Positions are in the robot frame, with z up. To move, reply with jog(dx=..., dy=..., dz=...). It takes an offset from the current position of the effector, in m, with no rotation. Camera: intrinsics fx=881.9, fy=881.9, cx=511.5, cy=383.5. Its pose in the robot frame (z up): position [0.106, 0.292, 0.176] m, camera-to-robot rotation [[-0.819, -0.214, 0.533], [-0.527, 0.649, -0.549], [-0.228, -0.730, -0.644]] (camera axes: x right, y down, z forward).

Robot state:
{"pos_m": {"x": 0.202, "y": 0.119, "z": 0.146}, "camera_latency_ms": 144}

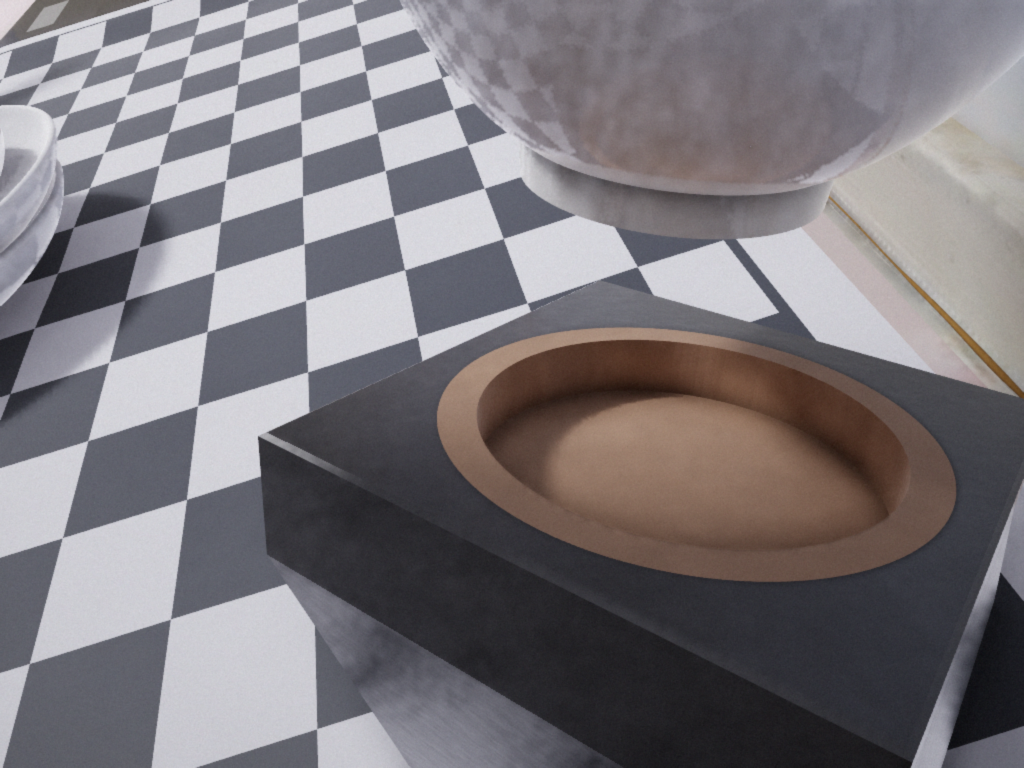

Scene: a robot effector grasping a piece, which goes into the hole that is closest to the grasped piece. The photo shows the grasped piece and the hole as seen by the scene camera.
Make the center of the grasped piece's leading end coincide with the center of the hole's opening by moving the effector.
jog(dx=-0.015, dy=0.032, dz=-0.024)
